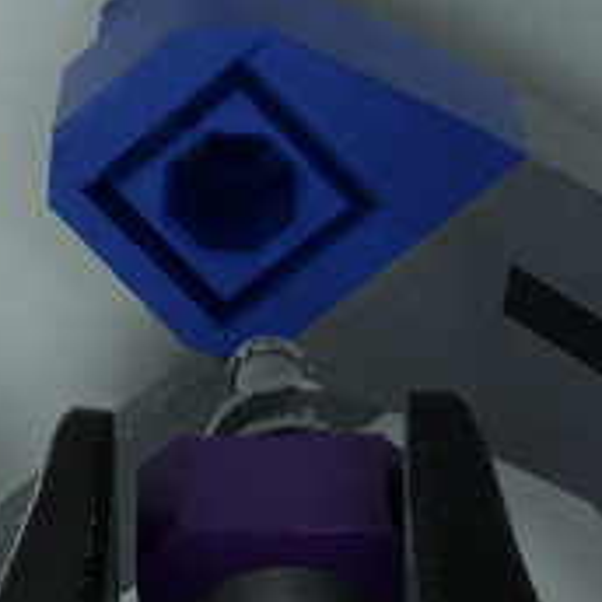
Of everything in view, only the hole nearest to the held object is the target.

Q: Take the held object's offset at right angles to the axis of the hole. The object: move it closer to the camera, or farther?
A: Closer
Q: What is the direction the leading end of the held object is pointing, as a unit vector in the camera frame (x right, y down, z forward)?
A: [0.00, -0.52, 0.85]
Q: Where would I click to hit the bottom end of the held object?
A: (267, 358)
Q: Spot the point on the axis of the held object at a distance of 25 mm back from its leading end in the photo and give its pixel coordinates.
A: (279, 557)
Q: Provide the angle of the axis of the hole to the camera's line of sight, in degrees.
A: 26°
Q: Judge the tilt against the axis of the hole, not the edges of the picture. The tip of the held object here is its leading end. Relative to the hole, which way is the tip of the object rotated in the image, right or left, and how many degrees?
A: Left, 2 degrees
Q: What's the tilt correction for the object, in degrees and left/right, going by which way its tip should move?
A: 2° right
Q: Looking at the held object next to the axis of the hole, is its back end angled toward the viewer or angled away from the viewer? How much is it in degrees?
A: Away, 7°
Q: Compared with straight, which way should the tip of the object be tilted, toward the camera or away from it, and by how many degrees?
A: Away from the camera, 7°
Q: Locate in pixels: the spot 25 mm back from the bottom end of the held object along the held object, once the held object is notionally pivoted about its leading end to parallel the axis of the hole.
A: (270, 523)
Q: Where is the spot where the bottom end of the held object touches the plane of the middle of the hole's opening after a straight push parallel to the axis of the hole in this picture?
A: (265, 221)
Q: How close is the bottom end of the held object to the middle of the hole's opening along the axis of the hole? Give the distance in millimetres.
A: 26.1 mm
